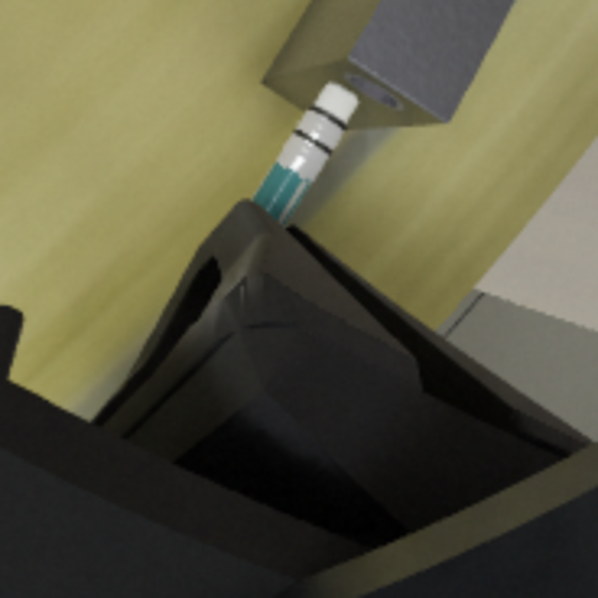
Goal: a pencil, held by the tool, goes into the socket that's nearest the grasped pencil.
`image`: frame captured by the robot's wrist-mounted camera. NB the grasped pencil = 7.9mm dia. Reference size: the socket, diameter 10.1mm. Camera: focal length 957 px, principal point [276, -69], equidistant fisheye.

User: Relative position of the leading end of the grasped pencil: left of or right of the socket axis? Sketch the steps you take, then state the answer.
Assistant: Leading end at [344, 90], socket at [373, 91]
Gap along the axis ≈ 3.0 mm
Pushed straight in, it lands at [352, 76]
Its miss has a component of 25.6 px left
Scale that way ≈ 5.53 px/mm
Offset = 25.6 / 5.53 = 4.6 mm
Final answer: left
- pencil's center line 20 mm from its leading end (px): [285, 186]
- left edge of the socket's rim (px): [349, 77]
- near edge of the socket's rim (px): [377, 86]
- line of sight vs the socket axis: 78 deg
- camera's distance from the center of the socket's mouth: 17.4 cm
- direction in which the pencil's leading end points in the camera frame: [0.53, -0.81, 0.26]
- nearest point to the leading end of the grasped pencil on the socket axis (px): [365, 105]
